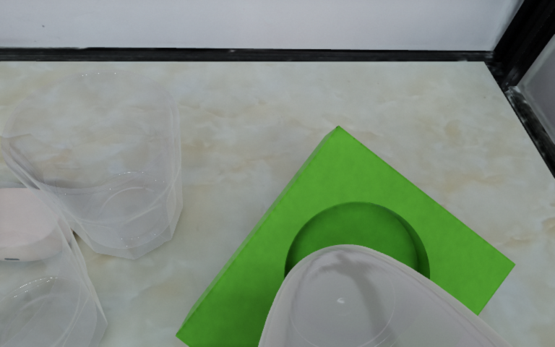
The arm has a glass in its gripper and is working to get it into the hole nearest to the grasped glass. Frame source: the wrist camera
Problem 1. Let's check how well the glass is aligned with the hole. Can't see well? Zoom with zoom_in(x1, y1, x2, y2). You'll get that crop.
zoom_in(190, 57, 480, 347)
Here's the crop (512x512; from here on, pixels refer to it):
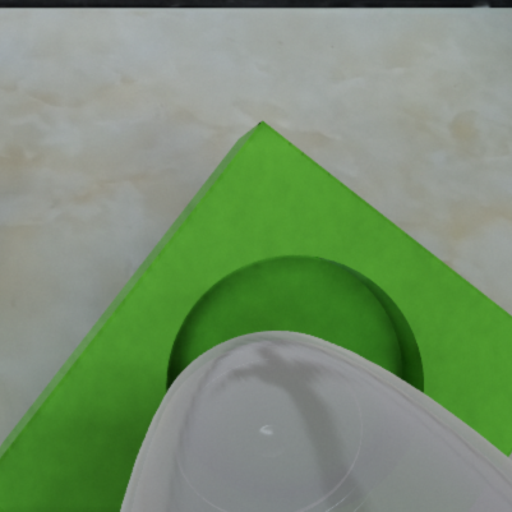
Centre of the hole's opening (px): x=296, y=385
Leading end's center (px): x=268, y=434
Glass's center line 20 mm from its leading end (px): x=291, y=497
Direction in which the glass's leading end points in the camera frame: [-0.05, -0.26, 0.96]
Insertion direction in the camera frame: [-0.03, 0.03, 1.00]
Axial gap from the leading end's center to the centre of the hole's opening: 9 mm
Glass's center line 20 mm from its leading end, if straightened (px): x=289, y=467
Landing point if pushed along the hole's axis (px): x=260, y=423
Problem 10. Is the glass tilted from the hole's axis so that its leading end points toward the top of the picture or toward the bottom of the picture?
Up
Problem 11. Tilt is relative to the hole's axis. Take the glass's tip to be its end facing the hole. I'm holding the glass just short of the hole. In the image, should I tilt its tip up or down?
Down
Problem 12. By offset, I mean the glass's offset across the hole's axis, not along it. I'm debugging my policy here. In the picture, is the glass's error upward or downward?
Downward
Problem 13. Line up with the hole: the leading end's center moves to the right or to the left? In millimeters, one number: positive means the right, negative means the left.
8
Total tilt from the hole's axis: 17°
